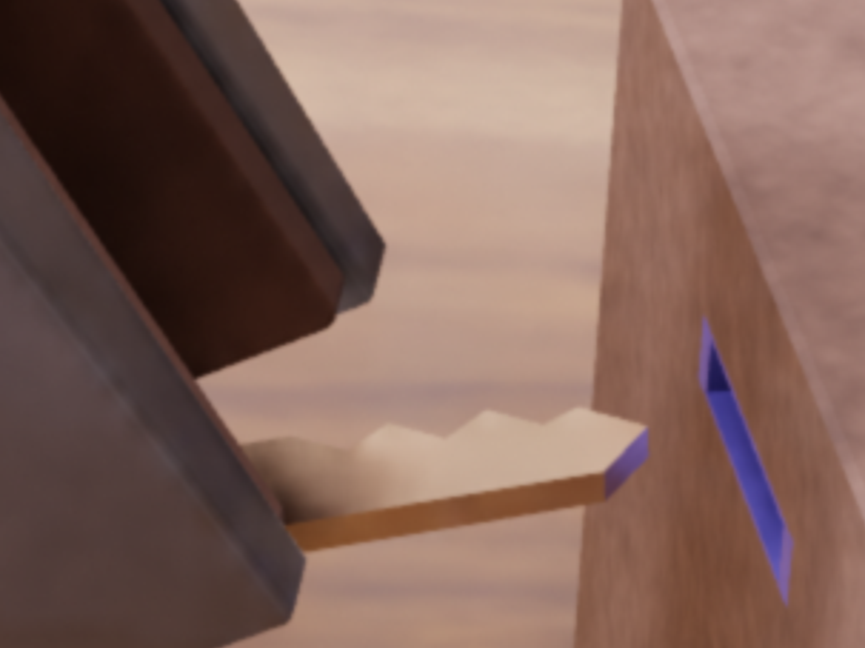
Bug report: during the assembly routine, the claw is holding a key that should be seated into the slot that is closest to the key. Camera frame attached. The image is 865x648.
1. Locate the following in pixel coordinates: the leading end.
(648,443)

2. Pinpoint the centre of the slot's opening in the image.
(744,457)

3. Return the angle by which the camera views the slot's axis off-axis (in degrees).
77

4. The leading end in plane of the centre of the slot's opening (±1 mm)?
No

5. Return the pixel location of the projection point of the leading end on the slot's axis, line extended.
(636,464)

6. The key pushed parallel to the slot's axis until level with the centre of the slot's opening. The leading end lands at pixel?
(758,436)

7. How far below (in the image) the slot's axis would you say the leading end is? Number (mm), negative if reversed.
-1.0

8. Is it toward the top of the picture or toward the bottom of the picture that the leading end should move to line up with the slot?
Down

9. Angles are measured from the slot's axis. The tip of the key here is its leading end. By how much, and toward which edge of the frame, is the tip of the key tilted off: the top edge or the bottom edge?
5° toward the top edge

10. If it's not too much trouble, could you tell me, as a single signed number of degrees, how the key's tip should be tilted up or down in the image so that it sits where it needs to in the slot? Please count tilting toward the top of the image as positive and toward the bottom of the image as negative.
-5°

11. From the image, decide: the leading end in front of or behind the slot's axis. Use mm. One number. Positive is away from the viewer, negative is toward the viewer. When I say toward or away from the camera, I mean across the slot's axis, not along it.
-3.4

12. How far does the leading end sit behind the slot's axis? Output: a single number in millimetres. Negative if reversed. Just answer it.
-3.4

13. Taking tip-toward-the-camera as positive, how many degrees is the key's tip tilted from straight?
3 degrees

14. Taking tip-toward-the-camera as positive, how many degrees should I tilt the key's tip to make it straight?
-3 degrees

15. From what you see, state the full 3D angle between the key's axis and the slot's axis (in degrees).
6
